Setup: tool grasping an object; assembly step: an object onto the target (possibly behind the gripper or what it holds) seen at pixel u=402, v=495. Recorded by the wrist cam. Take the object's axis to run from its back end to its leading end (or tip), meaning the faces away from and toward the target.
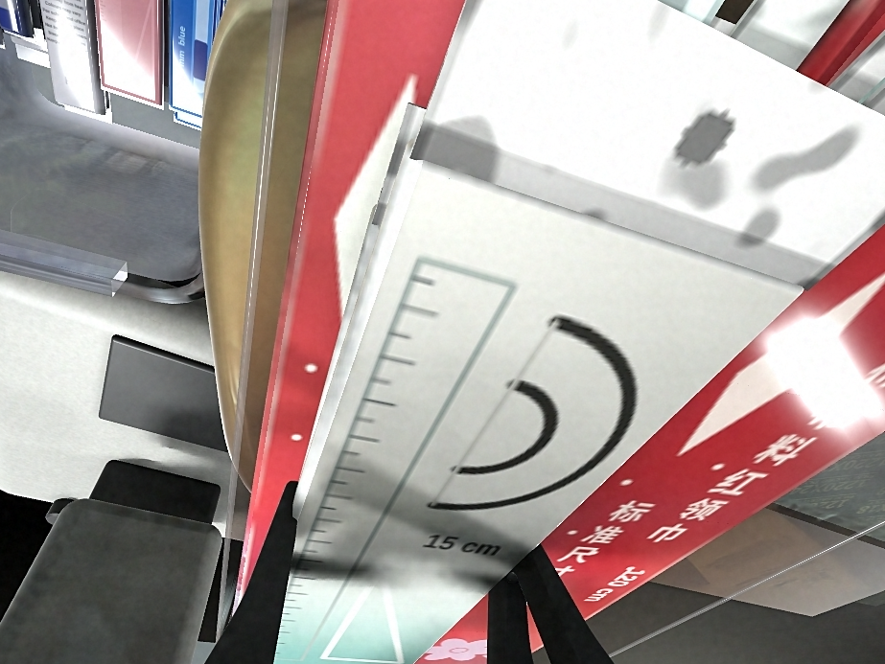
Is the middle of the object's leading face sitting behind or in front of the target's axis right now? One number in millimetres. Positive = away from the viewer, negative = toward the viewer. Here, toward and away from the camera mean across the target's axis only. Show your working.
Leading end at (403, 529), target at (402, 495)
Gap along the axis ≈ 15.5 mm
Pushed straight on, it lands at (400, 480)
Its miss has a component of 14.4 px toward the viewer
Scale that way ≈ 1.76 px/mm
Offset = 14.4 / 1.76 = 8.2 mm
=> -8.2

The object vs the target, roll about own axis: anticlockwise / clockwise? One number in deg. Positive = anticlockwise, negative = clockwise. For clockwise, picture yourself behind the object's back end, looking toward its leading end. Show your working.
Across its leading end, its midline runs from (287, 513) to (505, 542)
Matched to the target, that would run from (287, 515) to (507, 541)
So it's rolled about 2° clockwise
=> -2

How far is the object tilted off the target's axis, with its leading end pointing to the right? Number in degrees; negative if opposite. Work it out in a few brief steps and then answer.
Leading end at (403, 529)
10 mm back along its center line: (405, 564)
If it were straight, that would be at (404, 565)
The difference has a component of 0.5 px to the right
At about 3.83 px/mm, that's 0.5 / 3.83 = 0.1 mm
Its back end leans asin(0.1 / 10) = 1° that way, so its leading end points to the left
=> -1

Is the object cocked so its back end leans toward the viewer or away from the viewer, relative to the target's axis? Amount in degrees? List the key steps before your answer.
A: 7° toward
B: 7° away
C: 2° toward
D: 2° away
If it were straight, the object would be seen about 63° from end-on
It's seen about 61° from end-on
Its back end leans 63 - 61 = 2° toward the viewer, so its leading end points away from the viewer
=> C

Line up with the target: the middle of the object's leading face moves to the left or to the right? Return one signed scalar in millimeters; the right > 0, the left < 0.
0.2

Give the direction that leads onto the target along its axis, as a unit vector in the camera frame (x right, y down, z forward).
[-0.03, -0.69, 0.72]

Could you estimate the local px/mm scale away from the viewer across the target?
1.7

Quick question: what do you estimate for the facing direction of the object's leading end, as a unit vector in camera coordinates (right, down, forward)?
[-0.04, -0.66, 0.75]
